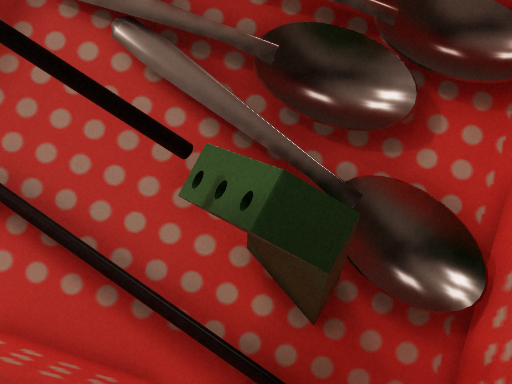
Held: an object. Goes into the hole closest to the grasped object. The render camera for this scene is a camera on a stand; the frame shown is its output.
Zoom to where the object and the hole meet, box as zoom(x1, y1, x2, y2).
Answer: zoom(110, 80, 270, 240)
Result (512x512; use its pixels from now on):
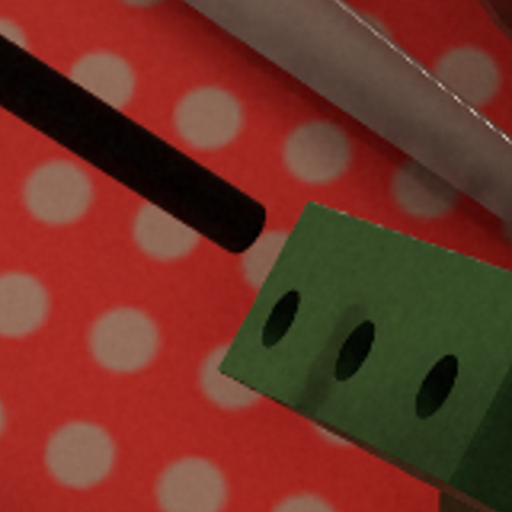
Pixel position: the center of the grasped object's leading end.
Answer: (248, 229)
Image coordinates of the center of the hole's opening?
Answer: (354, 351)
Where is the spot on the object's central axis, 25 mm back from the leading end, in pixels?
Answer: (37, 94)
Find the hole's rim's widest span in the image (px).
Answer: 69 px
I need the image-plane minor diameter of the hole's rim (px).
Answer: 26 px
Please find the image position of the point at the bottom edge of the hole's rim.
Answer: (337, 381)
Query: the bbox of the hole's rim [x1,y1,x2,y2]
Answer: [334, 320, 374, 381]
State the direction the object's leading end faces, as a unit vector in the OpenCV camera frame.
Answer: [0.72, 0.46, 0.52]
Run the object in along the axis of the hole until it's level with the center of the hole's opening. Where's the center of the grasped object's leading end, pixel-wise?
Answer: (369, 297)
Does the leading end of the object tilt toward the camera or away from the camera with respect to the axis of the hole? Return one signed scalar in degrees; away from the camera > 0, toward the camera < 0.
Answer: 8
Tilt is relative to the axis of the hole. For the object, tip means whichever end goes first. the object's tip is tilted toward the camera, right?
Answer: no
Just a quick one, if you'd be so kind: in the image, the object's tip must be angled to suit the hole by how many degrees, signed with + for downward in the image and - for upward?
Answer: -3°
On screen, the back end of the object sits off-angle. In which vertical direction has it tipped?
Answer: Up
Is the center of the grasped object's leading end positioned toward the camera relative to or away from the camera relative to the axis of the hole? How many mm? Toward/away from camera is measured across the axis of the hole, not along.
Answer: Away, 3.1 mm
